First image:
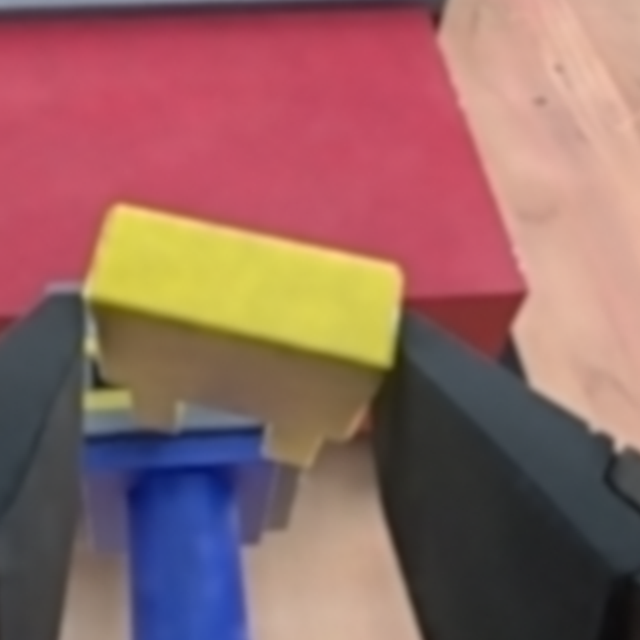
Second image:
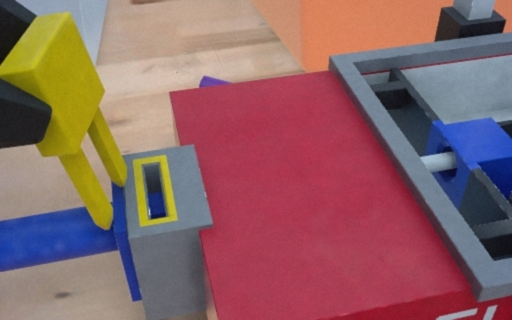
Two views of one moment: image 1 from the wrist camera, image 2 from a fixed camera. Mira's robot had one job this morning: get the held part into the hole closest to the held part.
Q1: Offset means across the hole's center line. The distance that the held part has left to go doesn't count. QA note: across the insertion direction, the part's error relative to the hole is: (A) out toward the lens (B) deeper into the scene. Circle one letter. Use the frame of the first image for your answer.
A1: A

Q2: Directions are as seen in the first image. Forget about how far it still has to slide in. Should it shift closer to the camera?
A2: No

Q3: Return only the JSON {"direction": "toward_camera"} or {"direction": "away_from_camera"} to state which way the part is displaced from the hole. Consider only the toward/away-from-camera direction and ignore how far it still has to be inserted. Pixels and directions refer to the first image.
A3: {"direction": "toward_camera"}

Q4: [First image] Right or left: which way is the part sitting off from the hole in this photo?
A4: right

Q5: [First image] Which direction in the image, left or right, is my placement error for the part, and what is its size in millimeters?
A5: Right, 8 mm

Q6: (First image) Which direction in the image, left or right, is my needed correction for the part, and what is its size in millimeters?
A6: Left, 8 mm

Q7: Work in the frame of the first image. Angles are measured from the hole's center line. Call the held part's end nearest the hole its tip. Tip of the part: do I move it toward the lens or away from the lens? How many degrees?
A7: Toward the lens, 11°

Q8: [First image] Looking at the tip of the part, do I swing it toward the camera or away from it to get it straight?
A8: Toward

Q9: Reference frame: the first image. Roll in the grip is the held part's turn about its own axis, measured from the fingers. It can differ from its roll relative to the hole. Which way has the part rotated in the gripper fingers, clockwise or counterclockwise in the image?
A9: Clockwise

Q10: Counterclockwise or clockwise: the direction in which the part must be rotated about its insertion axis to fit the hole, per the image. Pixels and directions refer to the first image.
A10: counterclockwise

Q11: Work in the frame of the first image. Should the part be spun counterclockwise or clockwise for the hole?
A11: Counterclockwise

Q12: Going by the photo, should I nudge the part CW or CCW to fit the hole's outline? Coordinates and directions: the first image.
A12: Nudge it 17° CCW.
